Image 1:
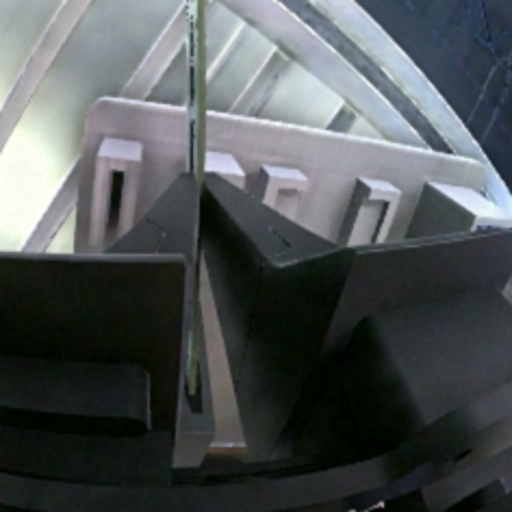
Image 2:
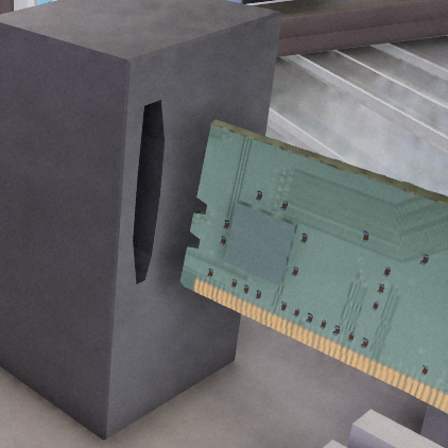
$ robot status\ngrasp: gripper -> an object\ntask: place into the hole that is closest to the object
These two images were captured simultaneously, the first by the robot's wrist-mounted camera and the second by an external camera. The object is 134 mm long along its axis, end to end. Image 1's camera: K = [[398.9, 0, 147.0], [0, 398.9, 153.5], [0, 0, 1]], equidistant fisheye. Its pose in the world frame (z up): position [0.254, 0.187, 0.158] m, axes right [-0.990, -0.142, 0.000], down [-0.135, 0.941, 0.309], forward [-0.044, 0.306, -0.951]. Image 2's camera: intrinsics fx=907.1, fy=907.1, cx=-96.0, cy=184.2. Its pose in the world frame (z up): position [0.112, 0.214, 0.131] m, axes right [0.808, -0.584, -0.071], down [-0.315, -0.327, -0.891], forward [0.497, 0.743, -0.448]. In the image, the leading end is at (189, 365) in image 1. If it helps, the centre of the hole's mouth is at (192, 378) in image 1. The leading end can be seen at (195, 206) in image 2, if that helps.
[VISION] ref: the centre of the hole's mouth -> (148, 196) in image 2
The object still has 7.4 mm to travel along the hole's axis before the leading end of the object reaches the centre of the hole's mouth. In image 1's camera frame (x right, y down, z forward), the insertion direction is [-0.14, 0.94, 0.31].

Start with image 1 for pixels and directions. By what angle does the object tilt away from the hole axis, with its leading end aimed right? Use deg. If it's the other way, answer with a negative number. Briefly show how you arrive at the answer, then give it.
Leading end at (189, 365)
50 mm back along its center line: (194, 243)
If it were straight, that would be at (222, 251)
The difference has a component of 29.8 px left
At about 3.32 px/mm, that's 29.8 / 3.32 = 9.0 mm
Its back end leans asin(9.0 / 50) = 10° that way, so its leading end points right
=> 10
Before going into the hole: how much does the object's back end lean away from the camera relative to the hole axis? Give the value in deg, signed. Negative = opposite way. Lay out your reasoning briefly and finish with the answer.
If it were straight, the object would be seen about 44° from end-on
It's seen about 47° from end-on
Its back end leans 47 - 44 = 3° away from the camera, so its leading end points towards the camera
=> 3
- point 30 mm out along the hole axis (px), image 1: (211, 321)
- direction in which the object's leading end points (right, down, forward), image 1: [0.02, 0.98, 0.22]
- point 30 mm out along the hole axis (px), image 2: (312, 266)
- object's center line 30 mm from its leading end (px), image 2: (384, 283)
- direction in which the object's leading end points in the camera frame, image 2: [-0.71, -0.36, 0.61]
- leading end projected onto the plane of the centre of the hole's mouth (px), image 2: (159, 191)
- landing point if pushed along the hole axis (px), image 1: (185, 377)
